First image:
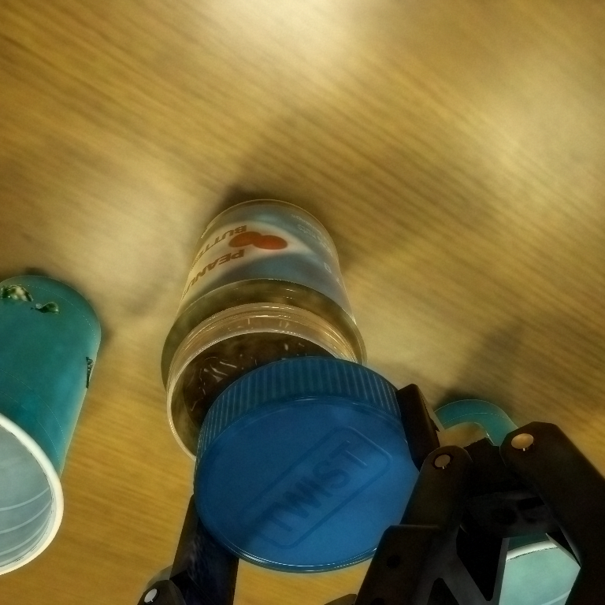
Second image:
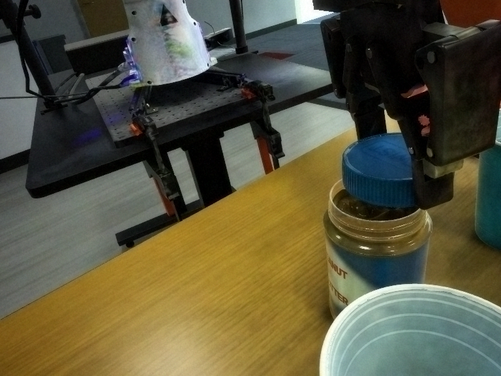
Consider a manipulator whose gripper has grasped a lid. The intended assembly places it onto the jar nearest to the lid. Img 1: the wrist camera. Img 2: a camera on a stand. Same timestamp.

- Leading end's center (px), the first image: x=308, y=449
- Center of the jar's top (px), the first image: x=265, y=412
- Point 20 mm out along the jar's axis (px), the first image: x=264, y=456
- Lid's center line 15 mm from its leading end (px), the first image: x=312, y=482
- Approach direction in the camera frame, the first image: [-0.06, -0.46, 0.89]
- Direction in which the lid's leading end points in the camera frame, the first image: [-0.06, -0.44, 0.90]
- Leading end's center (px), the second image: x=395, y=178
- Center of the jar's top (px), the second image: x=375, y=193
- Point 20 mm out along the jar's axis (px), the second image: x=376, y=168
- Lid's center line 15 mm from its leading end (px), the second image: x=395, y=159
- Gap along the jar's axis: 5 mm
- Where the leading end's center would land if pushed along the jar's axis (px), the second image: x=394, y=183
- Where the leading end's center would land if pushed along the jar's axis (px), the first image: x=308, y=439
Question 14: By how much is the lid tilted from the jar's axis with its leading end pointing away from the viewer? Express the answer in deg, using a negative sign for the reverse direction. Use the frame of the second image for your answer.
-0.3
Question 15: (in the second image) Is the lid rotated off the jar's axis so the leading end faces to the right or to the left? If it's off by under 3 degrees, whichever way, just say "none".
none
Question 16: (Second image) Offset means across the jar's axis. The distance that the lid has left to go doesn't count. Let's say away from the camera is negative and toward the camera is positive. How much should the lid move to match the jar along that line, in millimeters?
+14 mm
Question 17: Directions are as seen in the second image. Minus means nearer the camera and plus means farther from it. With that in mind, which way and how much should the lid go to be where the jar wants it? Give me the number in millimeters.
-14 mm
